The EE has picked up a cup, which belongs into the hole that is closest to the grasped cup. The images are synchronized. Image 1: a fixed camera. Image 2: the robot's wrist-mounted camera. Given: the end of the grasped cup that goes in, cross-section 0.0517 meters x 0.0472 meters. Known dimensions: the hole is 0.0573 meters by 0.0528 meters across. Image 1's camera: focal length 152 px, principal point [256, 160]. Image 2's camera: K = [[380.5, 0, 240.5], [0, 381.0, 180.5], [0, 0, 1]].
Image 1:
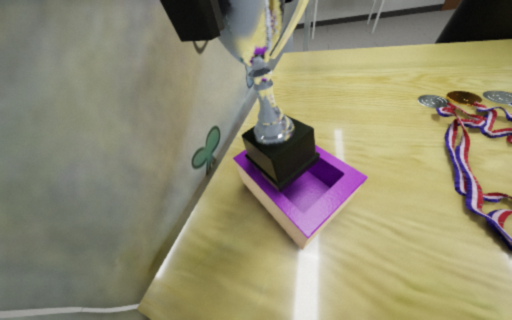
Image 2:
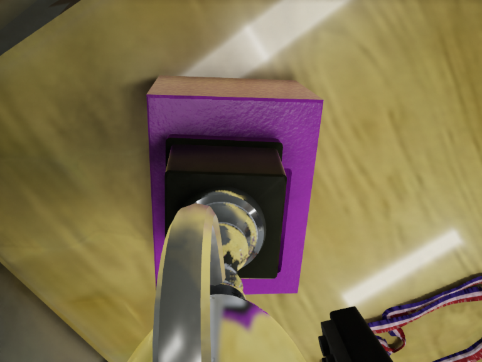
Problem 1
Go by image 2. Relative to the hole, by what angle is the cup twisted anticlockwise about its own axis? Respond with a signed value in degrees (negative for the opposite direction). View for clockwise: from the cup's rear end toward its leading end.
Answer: -1

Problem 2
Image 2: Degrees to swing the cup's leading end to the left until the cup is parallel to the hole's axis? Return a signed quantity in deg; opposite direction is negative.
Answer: 1

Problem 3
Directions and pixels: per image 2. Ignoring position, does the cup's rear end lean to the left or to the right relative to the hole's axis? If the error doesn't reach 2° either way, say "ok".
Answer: ok

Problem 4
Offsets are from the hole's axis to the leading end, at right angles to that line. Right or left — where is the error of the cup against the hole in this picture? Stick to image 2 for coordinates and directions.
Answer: Left

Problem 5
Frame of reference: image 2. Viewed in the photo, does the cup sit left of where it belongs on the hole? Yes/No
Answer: Yes

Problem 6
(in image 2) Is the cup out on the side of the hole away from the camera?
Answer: No

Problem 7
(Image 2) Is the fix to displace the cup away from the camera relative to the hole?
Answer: Yes

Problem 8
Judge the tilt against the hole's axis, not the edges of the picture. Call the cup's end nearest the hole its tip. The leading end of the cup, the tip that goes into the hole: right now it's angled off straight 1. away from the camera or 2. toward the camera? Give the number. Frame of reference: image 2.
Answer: 1

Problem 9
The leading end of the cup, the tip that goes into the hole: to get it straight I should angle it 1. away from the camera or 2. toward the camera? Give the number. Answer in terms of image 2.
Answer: 2
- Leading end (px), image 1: [280, 159]
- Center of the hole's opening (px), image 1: [298, 171]
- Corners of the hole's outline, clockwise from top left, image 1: [257, 169], [295, 141], [345, 173], [303, 214]
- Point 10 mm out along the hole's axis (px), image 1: [299, 165]
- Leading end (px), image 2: [222, 194]
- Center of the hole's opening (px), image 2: [231, 224]
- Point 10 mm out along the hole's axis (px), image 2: [233, 235]
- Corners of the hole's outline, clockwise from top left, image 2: [173, 167], [292, 168], [280, 273], [176, 275]
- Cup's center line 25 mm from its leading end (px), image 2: [223, 217]
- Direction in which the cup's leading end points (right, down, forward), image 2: [-0.07, -0.31, 0.95]
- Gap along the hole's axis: 5.4 mm
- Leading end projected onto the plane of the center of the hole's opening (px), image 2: [221, 189]
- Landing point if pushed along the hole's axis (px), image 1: [280, 163]
